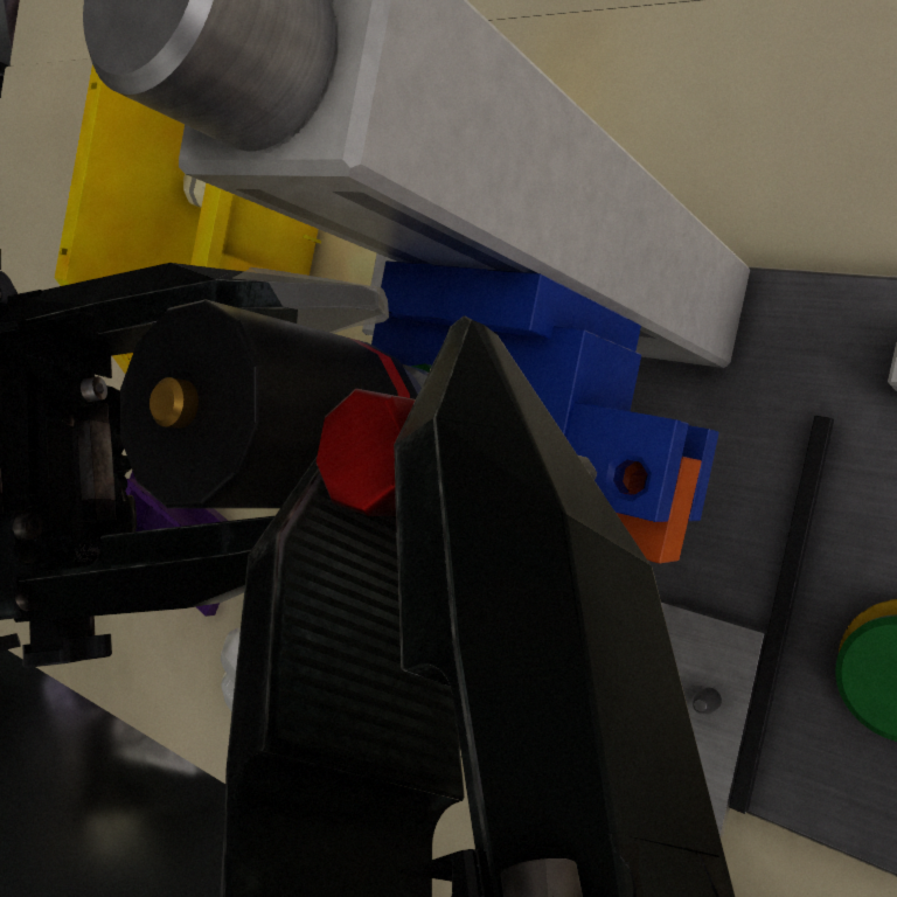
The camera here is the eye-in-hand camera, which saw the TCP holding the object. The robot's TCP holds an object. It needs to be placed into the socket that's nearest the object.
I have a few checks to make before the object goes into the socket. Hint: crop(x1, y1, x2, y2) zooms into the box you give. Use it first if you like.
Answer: crop(510, 390, 710, 590)
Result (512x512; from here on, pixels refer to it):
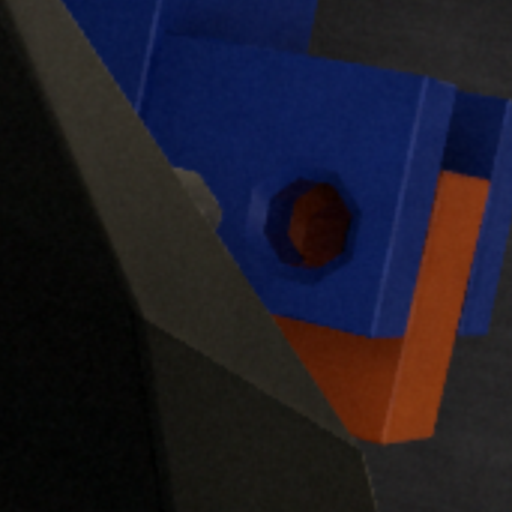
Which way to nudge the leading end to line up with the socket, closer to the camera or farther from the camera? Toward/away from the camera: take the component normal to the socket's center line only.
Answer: farther
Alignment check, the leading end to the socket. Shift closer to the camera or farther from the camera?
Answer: farther
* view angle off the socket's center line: 22°
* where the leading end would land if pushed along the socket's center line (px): x=351, y=228
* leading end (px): x=206, y=214
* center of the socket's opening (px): x=302, y=223
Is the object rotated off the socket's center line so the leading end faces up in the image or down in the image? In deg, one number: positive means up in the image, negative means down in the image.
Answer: 0
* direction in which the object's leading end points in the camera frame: [0.60, 0.07, 0.80]
